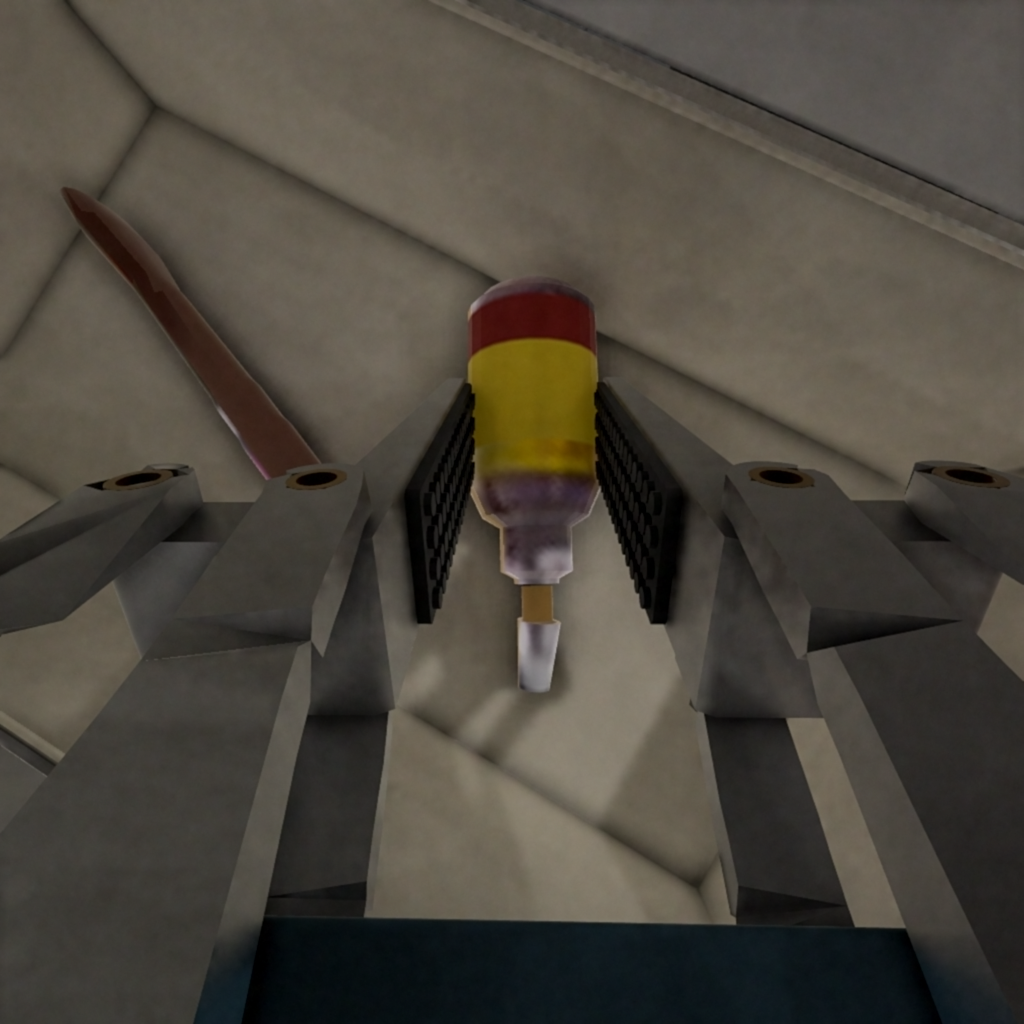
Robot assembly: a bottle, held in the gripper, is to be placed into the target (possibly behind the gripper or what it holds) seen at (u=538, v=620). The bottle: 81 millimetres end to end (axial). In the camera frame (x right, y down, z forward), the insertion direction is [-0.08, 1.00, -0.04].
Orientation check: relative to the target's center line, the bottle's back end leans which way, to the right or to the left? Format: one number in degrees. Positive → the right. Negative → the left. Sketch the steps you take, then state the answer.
Leading end at (537, 620)
50 mm back along its center line: (533, 418)
If it were straight, that would be at (553, 415)
The difference has a component of 20.1 px to the left
At about 4.03 px/mm, that's 20.1 / 4.03 = 5.0 mm
Its back end leans asin(5.0 / 50) = 6° that way, so its leading end points to the right
Answer: -6
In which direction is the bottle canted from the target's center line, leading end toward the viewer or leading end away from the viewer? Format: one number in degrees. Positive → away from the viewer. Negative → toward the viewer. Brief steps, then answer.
If it were straight, the bottle would be seen about 81° from end-on
It's seen about 85° from end-on
Its back end leans 85 - 81 = 4° away from the viewer, so its leading end points toward the viewer
Answer: -4
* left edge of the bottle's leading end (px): (522, 620)
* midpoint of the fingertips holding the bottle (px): (534, 423)
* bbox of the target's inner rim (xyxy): [521, 617, 556, 624]
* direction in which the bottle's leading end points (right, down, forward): [0.02, 0.99, -0.12]
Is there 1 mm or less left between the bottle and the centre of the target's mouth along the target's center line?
yes
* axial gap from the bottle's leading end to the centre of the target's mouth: 0.6 mm
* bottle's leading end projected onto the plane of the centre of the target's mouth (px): (537, 622)
